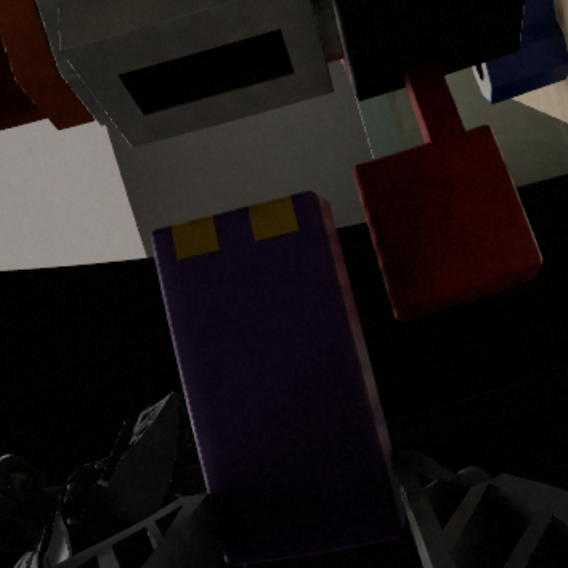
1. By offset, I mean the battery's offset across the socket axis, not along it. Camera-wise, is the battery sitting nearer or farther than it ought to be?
farther
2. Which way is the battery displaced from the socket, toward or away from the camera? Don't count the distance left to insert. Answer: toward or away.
away
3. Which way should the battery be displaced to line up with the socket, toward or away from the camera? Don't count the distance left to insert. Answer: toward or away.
toward
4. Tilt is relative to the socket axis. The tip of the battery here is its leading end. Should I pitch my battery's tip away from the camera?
Yes.
